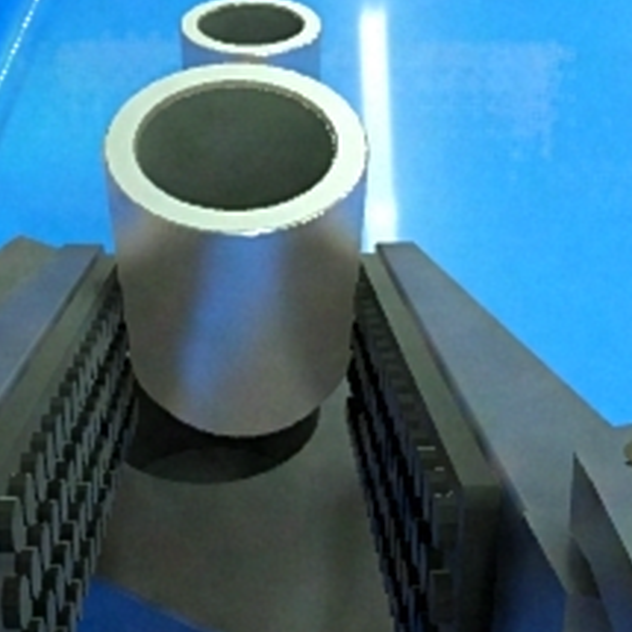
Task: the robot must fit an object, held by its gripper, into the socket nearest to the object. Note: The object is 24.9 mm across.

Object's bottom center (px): (241, 365)
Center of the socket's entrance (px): (208, 407)
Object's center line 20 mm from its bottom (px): (238, 232)
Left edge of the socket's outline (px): (95, 411)
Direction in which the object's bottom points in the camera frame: [-0.01, 0.58, 0.81]
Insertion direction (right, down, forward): [0.00, 0.72, 0.69]
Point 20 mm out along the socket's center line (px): (201, 269)
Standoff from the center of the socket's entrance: 10 mm
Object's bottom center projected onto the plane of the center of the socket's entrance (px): (242, 434)
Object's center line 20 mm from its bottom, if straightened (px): (237, 209)
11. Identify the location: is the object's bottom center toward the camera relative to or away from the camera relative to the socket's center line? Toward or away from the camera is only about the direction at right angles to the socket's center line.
Toward
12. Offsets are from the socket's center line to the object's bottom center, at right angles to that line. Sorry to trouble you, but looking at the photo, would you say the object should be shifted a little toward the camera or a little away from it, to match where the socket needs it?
away
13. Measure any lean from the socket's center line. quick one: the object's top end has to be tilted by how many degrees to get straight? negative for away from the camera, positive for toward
-10.7°
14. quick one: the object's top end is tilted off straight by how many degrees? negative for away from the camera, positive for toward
+10.7°
